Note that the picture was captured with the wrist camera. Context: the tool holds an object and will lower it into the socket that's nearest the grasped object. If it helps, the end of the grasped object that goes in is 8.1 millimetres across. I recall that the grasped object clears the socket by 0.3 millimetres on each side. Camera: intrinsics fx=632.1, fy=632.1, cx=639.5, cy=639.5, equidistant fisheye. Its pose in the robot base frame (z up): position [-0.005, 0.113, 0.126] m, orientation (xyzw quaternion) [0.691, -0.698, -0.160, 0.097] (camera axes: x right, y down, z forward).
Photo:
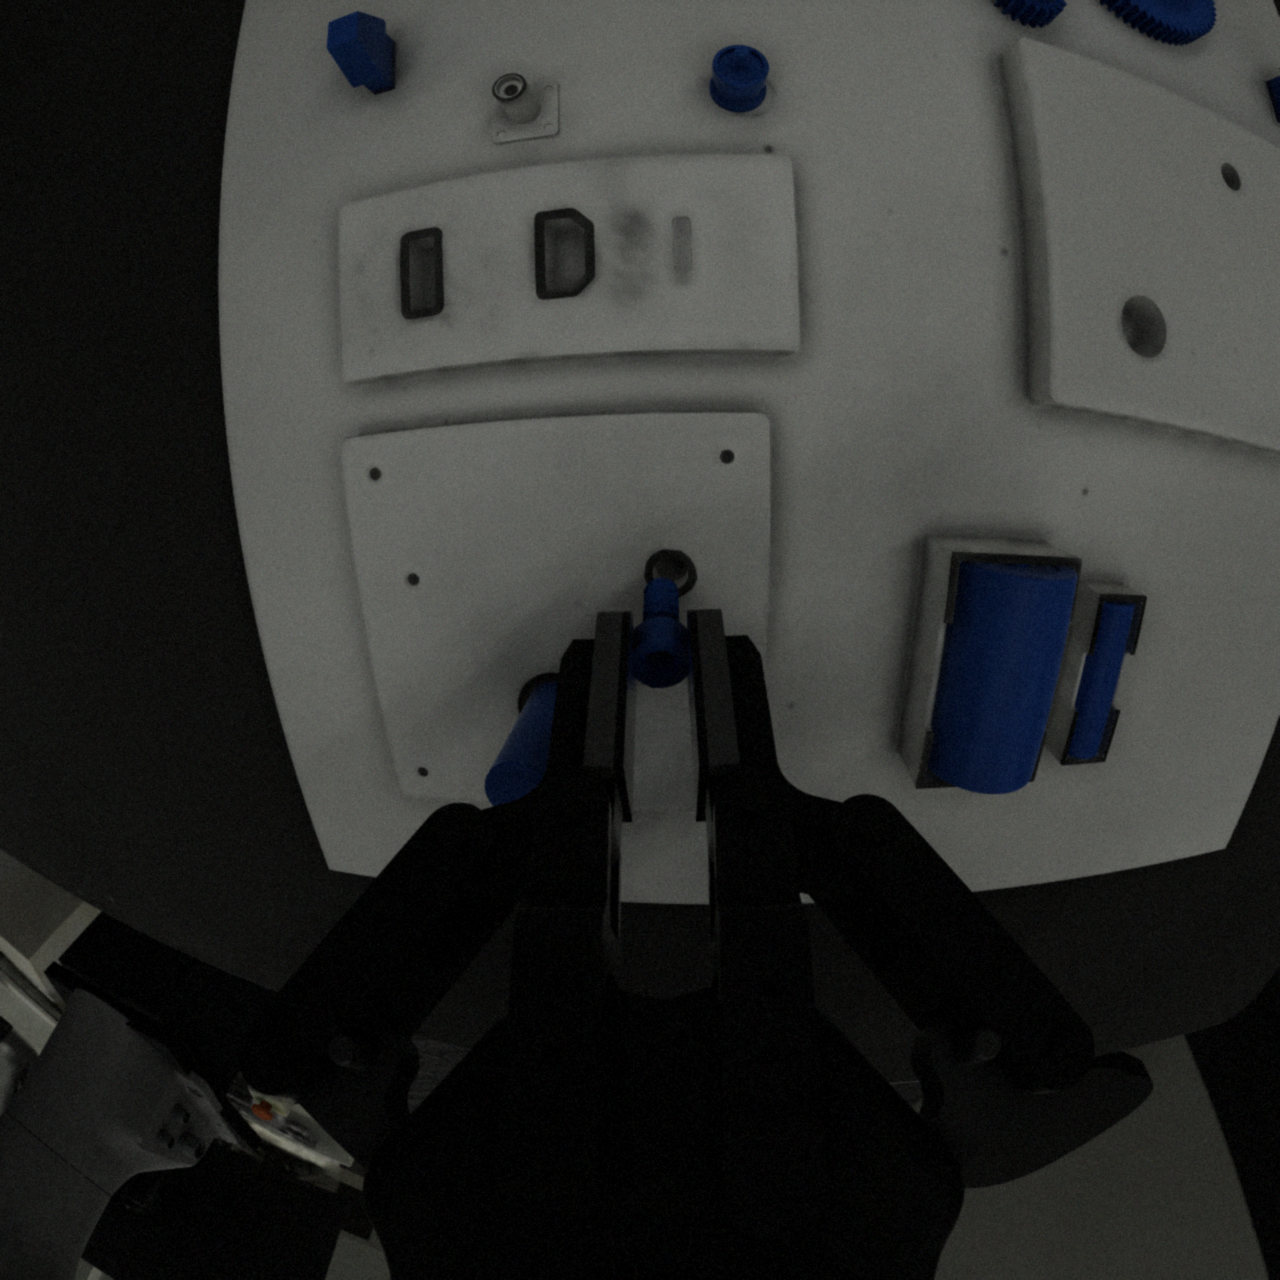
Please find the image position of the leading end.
[661, 591]

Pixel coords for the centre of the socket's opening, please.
[670, 574]

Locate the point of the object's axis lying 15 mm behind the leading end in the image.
[661, 626]

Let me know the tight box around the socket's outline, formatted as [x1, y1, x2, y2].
[652, 557, 688, 591]

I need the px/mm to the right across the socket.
4.1

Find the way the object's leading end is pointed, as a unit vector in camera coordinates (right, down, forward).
[0.02, -0.58, 0.82]

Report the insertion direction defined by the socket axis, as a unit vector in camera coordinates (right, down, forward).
[0.09, -0.36, 0.93]

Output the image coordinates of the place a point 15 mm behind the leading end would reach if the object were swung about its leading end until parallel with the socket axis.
[657, 610]

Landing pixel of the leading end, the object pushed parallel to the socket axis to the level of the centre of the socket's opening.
[662, 582]

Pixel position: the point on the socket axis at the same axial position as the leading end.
[669, 582]

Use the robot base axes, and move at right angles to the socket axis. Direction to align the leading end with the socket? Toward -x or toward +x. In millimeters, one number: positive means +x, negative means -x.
2.1

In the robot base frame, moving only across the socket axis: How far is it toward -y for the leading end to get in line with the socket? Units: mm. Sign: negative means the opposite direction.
1.9

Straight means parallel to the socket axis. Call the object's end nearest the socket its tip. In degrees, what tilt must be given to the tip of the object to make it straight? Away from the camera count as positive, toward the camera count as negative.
+14°

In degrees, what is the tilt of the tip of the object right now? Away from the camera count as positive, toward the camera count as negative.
-14°

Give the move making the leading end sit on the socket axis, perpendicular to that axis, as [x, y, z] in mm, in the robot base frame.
[2.1, -1.9, 0.0]

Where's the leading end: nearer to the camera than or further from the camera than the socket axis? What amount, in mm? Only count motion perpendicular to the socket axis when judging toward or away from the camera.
2.4 mm further

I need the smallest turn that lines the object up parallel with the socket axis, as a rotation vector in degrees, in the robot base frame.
[-3, 14, 0]

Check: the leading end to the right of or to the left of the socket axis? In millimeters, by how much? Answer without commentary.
1.5 mm left

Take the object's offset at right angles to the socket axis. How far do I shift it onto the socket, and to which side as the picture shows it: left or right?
1.5 mm to the right

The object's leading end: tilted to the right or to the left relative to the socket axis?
Left

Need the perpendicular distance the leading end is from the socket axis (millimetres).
2.8
